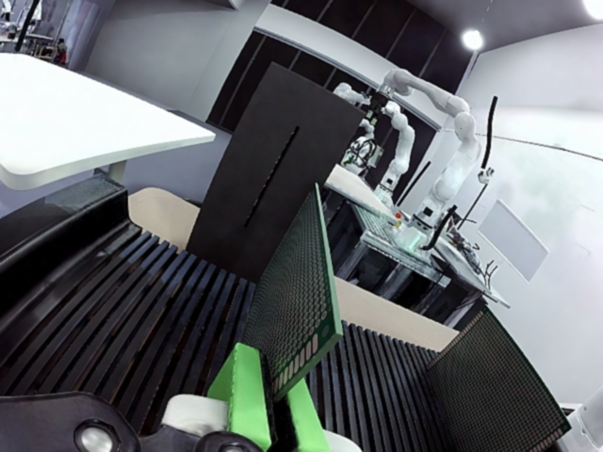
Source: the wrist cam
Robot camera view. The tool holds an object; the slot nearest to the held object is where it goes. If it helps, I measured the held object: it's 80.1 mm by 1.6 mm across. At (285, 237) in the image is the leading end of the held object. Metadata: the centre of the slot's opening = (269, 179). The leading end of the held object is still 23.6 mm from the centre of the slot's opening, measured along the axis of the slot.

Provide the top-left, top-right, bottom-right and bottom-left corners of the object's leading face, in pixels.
(315, 182), (317, 183), (260, 283), (258, 282)
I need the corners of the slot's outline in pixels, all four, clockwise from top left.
(296, 125), (299, 127), (246, 228), (243, 226)
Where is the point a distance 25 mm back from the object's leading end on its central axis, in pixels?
(281, 255)
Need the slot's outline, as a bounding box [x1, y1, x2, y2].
[243, 125, 299, 228]
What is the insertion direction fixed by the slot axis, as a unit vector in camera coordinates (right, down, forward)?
[0.01, -0.38, 0.93]
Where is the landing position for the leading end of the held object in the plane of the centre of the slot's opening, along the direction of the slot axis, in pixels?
(287, 223)
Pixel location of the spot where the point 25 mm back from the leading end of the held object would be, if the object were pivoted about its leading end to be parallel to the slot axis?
(282, 256)
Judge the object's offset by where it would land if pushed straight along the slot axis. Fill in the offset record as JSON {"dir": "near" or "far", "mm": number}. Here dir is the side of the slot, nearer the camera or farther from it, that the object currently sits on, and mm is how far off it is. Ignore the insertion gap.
{"dir": "far", "mm": 27.5}
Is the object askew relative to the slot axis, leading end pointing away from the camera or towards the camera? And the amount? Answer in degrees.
1 deg away
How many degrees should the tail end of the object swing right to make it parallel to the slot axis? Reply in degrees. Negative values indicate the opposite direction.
+1
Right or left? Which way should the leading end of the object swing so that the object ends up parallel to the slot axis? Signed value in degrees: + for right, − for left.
-1
